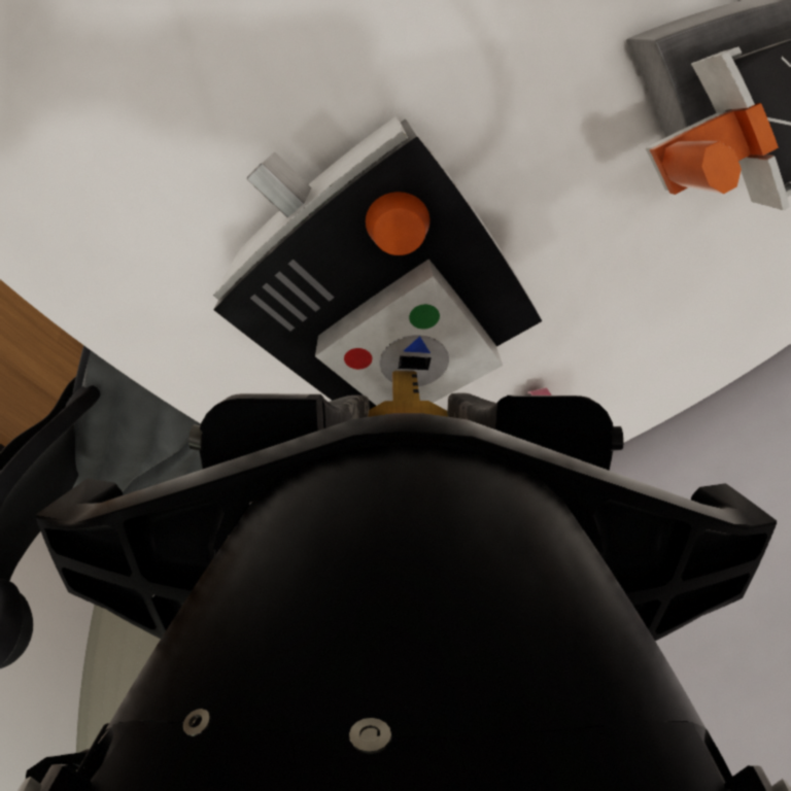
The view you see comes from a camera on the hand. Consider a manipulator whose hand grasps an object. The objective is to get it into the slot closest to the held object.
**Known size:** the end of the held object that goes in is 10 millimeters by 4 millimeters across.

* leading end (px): (404, 372)
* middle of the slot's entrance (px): (414, 363)
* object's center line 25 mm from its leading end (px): (406, 407)
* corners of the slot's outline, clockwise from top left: (401, 356), (429, 358), (427, 369), (399, 367)
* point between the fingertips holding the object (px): (408, 426)
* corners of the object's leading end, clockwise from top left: (393, 369), (415, 369), (414, 375), (393, 375)
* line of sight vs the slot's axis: 42°
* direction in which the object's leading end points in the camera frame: [-0.02, -0.56, 0.83]
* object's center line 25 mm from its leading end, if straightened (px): (408, 418)
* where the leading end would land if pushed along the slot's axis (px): (403, 363)
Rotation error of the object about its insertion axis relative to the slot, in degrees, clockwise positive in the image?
-6
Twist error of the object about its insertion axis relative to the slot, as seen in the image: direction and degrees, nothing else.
counterclockwise 6°
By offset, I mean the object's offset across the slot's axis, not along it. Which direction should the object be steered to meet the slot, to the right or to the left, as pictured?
It should be steered to the right.
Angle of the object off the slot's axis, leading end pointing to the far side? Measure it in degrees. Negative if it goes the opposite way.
13
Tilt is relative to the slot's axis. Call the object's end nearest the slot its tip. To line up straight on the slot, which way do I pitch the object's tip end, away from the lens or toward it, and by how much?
Toward the lens, 13°
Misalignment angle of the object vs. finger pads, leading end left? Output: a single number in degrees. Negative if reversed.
2
